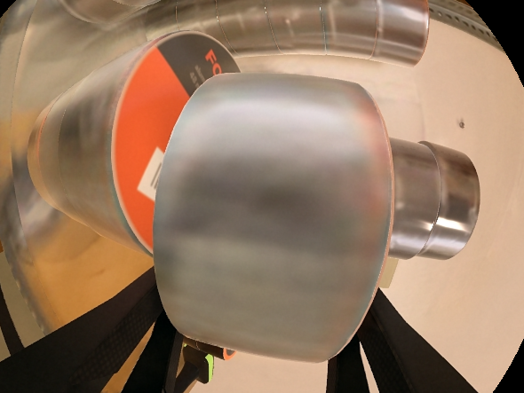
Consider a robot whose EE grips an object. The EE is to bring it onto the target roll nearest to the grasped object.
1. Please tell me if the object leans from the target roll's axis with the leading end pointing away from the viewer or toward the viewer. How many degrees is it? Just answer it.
toward, 9 degrees
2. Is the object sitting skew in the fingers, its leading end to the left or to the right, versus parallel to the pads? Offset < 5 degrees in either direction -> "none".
left
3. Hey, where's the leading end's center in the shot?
[227, 208]
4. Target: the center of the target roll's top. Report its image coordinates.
[213, 148]
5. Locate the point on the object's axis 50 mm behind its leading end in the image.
[327, 221]
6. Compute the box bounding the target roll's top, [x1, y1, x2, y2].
[112, 30, 253, 265]
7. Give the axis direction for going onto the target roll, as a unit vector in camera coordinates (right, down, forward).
[-0.92, -0.17, 0.36]
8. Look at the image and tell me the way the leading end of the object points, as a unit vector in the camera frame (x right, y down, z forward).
[-0.97, -0.13, 0.21]
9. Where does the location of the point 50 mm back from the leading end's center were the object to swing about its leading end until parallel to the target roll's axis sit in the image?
[328, 226]
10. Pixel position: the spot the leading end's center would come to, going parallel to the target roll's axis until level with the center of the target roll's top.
[205, 204]
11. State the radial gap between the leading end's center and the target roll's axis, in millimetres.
30.4 mm
